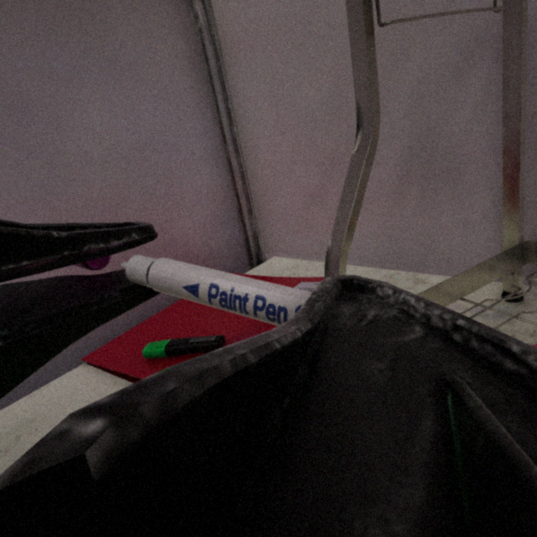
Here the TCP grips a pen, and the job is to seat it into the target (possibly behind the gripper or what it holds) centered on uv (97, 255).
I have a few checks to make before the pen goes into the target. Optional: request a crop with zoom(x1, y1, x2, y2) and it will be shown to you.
zoom(0, 190, 210, 400)
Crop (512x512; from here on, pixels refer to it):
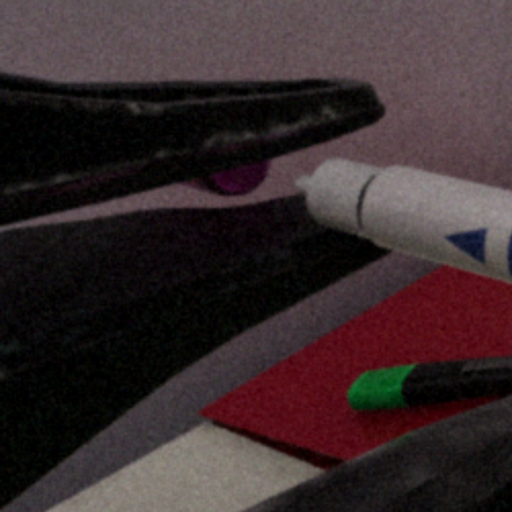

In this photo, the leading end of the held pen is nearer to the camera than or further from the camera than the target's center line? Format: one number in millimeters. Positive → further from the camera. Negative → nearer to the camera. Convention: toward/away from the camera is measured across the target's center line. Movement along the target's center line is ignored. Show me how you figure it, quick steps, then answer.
Leading end at (298, 183), target at (237, 160)
Gap along the axis ≈ 29.7 mm
Pushed straight in, it lands at (181, 158)
Its miss has a component of 55.3 px nearer to the camera
Scale that way ≈ 7.05 px/mm
Offset = 55.3 / 7.05 = 7.8 mm
=> -7.8

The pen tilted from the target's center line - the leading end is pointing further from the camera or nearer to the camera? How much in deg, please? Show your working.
If it were straight, the pen would be seen about 31° from end-on
It's seen about 44° from end-on
Its tail end leans 44 - 31 = 13° further from the camera, so its leading end points nearer to the camera
=> 13° nearer
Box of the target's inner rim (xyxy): [207, 130, 267, 191]
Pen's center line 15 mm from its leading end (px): (395, 208)
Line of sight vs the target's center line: 28°
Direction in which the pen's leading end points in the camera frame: [-0.88, -0.19, 0.44]
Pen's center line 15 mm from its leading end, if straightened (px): (372, 199)
